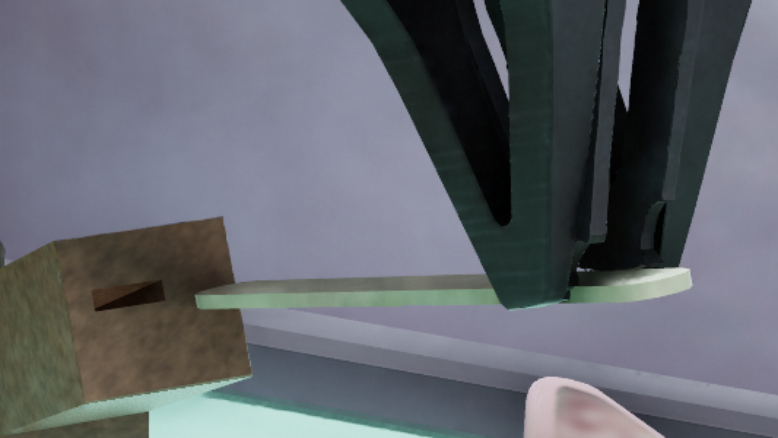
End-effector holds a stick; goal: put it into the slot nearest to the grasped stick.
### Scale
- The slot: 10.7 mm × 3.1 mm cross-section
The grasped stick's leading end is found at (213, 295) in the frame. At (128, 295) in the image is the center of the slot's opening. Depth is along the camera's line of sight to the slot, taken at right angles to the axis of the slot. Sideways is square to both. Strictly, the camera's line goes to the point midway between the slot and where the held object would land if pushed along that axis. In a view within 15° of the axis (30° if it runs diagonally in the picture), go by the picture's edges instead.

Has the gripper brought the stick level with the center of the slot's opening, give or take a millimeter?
Yes
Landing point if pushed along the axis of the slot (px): (211, 295)
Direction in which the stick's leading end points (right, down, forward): [-0.54, 0.02, 0.84]

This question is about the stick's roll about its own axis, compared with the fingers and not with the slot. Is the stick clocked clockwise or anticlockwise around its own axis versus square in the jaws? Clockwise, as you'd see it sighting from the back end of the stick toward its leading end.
Anticlockwise

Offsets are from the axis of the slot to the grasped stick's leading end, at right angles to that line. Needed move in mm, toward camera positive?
12 mm

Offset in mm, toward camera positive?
-12 mm

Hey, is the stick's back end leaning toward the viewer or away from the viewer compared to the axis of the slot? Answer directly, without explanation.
Away

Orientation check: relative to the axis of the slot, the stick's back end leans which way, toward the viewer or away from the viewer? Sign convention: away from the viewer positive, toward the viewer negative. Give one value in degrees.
5.6

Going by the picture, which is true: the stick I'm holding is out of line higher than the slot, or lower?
lower

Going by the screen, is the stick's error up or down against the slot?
The error is down on the screen.
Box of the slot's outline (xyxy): [91, 279, 165, 311]

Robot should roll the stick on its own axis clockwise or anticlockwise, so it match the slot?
clockwise

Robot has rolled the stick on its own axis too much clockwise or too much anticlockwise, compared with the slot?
anticlockwise

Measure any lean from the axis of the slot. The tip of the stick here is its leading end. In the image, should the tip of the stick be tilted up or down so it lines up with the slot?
down

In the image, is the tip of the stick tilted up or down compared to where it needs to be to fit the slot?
up
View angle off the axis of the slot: 19.9°
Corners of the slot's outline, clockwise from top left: (91, 290), (161, 279), (165, 300), (95, 311)
